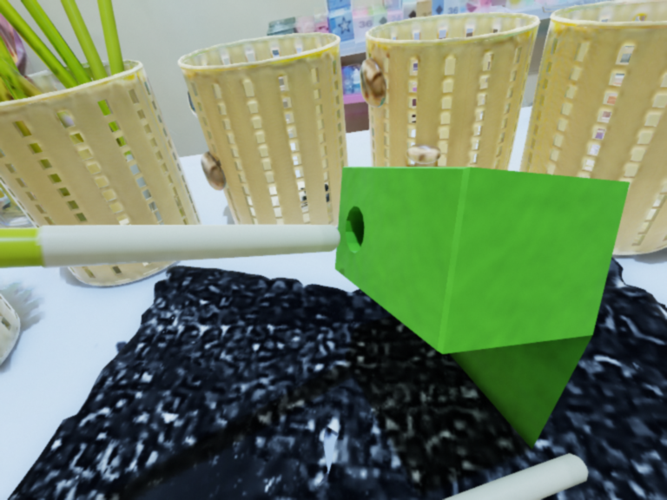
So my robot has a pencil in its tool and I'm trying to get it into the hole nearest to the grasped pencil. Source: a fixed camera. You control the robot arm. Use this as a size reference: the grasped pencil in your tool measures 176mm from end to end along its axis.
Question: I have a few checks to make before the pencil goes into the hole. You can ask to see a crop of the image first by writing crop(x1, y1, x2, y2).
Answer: crop(230, 140, 400, 310)
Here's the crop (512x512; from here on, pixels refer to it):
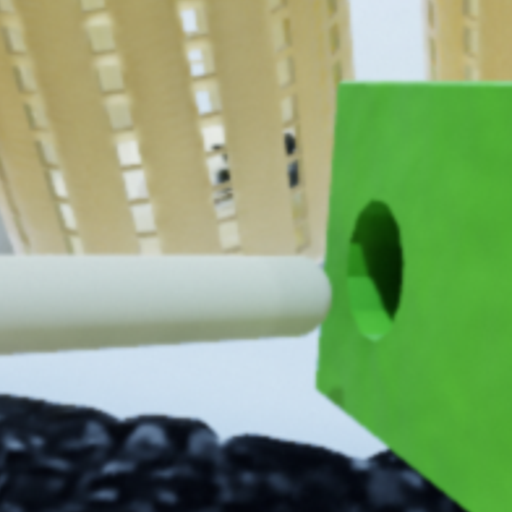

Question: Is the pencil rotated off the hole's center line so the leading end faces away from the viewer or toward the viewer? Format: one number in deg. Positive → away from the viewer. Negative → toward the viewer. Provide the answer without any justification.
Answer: 12.7

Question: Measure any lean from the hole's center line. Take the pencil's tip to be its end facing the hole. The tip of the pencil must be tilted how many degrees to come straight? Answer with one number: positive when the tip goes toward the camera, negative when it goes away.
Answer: +12.7°

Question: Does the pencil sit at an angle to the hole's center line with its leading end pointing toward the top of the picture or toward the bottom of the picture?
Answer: up

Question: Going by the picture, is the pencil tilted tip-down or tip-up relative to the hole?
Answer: tip-up

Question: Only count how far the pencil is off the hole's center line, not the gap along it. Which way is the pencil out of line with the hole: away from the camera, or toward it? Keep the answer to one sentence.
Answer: It is out of line away from the camera.

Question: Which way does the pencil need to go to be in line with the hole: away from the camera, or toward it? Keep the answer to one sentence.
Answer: It needs to go toward the camera.
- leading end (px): (316, 295)
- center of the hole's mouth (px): (373, 270)
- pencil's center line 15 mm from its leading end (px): (168, 300)
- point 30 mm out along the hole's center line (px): (34, 264)
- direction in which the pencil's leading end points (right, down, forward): [0.84, -0.04, 0.54]

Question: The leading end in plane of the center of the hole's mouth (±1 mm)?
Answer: no
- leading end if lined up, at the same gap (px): (328, 269)
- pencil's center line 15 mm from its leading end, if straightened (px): (155, 294)
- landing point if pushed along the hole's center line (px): (360, 295)
